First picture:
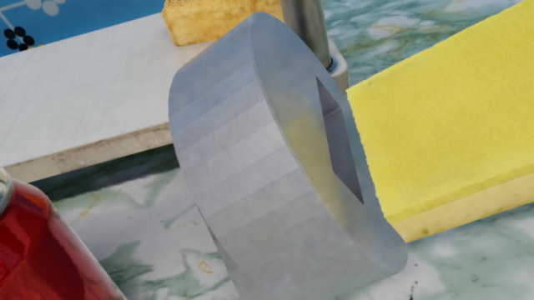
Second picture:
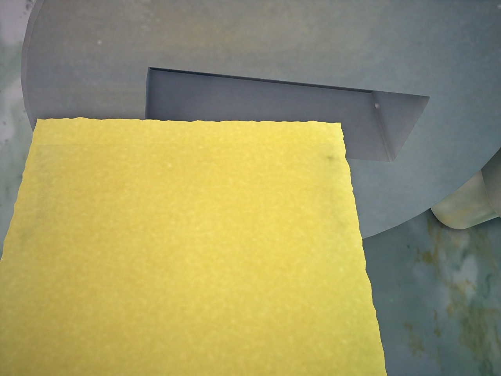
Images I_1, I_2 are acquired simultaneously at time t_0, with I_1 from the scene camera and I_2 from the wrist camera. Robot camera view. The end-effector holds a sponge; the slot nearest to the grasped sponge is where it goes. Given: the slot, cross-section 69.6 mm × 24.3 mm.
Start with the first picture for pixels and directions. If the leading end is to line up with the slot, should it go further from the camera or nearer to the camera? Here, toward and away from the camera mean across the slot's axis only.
Further
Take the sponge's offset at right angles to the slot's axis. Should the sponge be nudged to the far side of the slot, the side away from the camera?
Yes
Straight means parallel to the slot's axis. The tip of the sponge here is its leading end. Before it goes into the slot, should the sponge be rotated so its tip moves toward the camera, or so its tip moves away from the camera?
It should be rotated so its tip moves away from the camera.
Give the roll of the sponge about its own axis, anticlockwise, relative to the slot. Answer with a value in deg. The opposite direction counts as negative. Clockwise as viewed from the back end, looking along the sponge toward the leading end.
+7.1
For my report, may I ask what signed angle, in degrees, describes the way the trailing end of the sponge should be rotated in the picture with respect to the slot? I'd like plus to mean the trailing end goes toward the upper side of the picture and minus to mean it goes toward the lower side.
+4.8°
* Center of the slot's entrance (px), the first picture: [337, 133]
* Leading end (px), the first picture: [370, 160]
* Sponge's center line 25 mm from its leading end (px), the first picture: [432, 134]
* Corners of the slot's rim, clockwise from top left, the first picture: [315, 74], [341, 107], [364, 206], [332, 170]
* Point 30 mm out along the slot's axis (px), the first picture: [399, 99]
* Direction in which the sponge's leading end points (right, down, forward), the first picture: [-0.85, 0.40, 0.34]
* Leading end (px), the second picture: [193, 148]
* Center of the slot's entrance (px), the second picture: [284, 119]
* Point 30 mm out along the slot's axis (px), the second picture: [298, 213]
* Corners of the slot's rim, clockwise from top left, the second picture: [147, 66], [431, 96], [394, 162], [142, 141]
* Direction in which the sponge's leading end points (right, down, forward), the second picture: [-0.04, -0.82, 0.57]
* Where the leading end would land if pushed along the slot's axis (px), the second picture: [192, 117]
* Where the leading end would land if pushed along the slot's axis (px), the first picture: [347, 171]
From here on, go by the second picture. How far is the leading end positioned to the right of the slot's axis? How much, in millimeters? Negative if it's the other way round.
-22.8
